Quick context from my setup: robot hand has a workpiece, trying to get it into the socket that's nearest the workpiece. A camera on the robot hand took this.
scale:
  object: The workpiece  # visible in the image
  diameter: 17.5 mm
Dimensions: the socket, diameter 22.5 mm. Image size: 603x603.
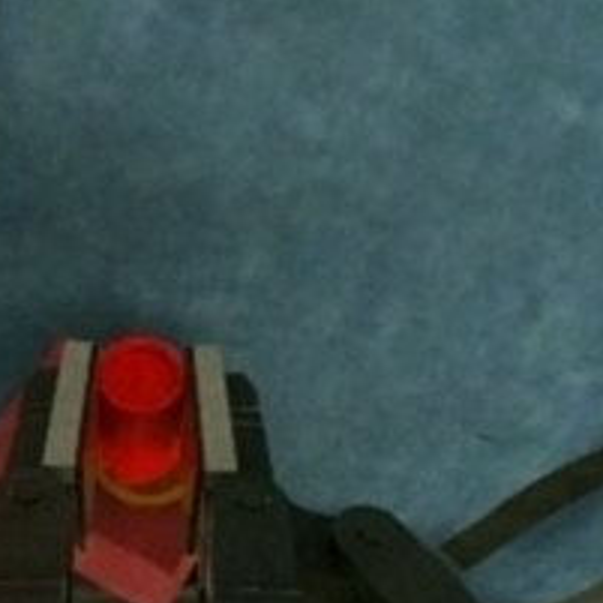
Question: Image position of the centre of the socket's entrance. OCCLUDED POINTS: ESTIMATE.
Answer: [147, 452]
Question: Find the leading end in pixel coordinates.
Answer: [138, 449]
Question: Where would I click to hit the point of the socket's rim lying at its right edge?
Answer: [195, 455]
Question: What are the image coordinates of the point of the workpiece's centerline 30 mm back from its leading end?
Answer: [141, 375]
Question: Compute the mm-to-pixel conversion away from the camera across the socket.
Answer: 3.7
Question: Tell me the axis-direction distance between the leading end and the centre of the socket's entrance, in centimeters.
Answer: 0.66 cm
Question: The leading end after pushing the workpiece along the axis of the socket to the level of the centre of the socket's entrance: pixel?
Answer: [137, 462]
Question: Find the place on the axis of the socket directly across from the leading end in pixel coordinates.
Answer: [149, 439]
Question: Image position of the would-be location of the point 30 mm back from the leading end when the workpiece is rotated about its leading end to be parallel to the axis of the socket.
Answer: [142, 376]
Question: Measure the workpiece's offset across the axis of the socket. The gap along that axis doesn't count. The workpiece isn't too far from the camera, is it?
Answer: No, it isn't.
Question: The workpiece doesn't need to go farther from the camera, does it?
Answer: Yes, it does.
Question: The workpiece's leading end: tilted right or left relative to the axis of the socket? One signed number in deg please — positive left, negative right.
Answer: -0.6
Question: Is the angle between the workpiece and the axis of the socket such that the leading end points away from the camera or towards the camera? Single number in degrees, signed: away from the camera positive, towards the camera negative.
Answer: -0.4
